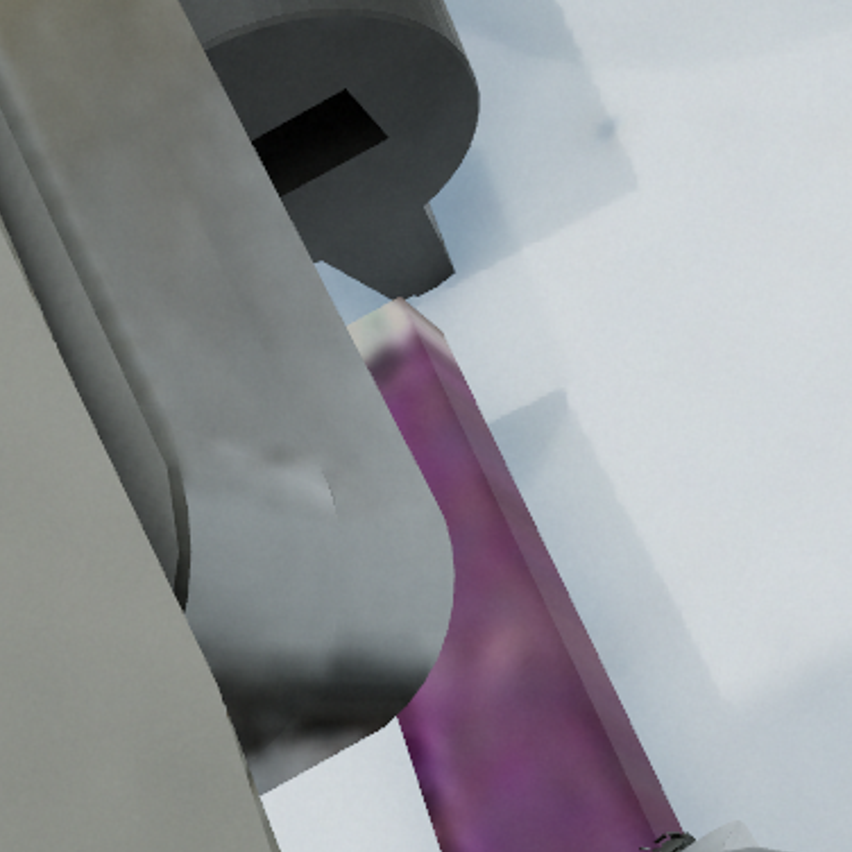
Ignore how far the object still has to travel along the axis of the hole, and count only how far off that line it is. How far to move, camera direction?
9.3 mm toward the camera.

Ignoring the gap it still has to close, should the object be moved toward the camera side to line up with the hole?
Yes

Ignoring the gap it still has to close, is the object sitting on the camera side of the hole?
No

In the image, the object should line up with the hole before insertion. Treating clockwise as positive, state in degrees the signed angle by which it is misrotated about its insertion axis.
-2.9°

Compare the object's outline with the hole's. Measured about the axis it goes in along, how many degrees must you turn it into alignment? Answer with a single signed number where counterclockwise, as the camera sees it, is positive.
-2.9 degrees

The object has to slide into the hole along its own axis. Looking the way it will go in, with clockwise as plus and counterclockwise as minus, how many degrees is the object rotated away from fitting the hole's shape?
-2.9°

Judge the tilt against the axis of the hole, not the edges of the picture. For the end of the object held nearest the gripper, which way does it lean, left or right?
right
